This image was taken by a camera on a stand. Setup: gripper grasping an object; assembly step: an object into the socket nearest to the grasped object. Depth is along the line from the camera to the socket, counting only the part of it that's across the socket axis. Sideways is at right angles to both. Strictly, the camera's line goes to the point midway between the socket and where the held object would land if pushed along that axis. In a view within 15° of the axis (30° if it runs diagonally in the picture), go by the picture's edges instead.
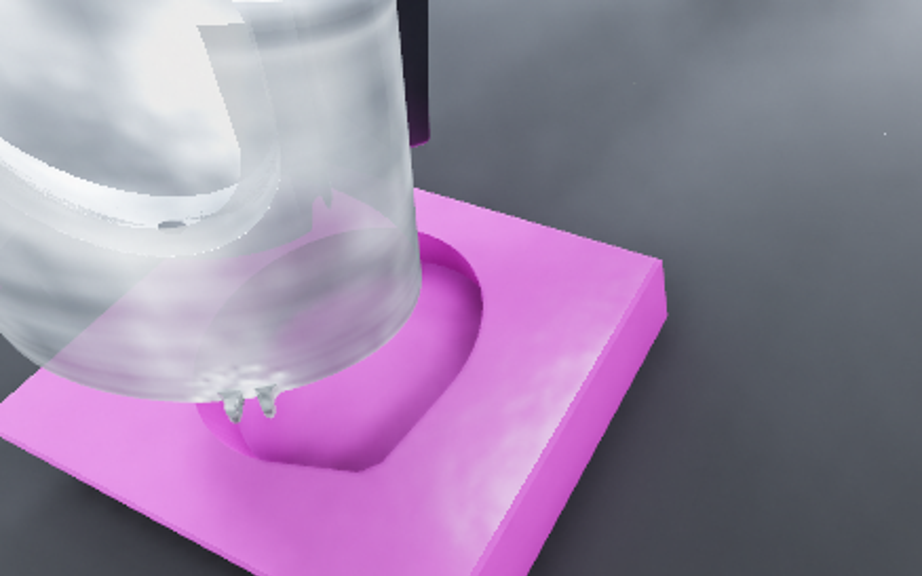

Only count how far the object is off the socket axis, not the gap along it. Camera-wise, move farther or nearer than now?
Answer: Nearer
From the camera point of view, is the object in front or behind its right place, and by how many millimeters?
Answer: Behind, 1 mm
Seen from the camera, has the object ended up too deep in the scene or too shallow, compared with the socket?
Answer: Too deep
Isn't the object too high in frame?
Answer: No
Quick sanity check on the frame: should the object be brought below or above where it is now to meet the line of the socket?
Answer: Above
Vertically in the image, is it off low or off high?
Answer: Low
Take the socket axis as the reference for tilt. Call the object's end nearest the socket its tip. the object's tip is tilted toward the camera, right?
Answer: no
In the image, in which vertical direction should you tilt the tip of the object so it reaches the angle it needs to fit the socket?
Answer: Up
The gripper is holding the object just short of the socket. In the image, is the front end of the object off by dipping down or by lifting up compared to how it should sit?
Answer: down
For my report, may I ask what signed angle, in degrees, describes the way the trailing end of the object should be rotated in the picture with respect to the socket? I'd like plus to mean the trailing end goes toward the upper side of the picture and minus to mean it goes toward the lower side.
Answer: -20°
